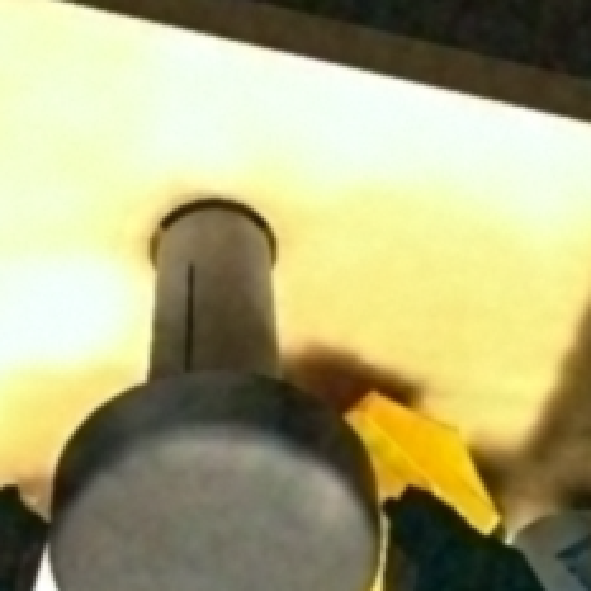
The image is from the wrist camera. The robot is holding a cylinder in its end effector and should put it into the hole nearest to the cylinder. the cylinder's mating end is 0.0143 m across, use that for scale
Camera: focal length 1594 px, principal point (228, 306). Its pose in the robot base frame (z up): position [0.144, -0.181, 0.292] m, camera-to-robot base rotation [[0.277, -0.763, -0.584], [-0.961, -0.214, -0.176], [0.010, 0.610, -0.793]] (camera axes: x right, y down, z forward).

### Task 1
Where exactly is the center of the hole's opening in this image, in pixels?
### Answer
(213, 252)
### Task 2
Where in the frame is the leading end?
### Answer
(214, 255)
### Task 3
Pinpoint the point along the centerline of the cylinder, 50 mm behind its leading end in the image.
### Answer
(214, 530)
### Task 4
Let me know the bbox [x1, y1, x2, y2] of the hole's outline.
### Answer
[149, 199, 276, 302]
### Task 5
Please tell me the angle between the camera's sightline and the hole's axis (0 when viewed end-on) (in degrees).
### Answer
36°
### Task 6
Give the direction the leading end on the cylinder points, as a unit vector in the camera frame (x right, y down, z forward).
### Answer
[-0.01, -0.57, 0.82]
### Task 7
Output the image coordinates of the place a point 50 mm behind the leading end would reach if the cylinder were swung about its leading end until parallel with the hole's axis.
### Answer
(215, 549)
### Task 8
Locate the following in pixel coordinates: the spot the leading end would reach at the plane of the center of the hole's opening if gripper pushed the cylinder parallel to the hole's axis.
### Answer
(214, 239)
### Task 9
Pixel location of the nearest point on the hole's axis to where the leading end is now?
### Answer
(213, 268)
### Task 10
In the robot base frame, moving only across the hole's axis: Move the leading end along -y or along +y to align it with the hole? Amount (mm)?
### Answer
-y, 0.5 mm
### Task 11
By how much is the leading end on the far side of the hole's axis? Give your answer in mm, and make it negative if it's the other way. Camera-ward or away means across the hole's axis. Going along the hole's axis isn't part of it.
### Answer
-1.9
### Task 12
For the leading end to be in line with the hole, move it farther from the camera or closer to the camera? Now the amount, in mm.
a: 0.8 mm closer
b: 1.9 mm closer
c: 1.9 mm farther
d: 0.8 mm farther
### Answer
c
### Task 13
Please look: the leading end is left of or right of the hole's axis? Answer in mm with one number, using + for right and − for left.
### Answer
0.1
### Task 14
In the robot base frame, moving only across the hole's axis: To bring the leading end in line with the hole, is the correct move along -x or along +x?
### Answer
-x
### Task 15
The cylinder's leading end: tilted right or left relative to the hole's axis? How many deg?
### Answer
0°
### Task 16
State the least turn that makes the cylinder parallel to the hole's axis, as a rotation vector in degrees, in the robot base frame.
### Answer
[1, -3, 0]
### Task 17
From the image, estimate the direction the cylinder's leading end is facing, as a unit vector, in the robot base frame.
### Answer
[-0.05, -0.01, -1.00]
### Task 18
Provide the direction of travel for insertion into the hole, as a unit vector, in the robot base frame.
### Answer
[0.00, 0.00, -1.00]
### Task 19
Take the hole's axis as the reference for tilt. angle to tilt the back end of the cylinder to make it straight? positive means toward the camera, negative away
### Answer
-3°
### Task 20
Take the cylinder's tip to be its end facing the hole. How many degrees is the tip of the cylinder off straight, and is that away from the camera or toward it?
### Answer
3°, away from the camera
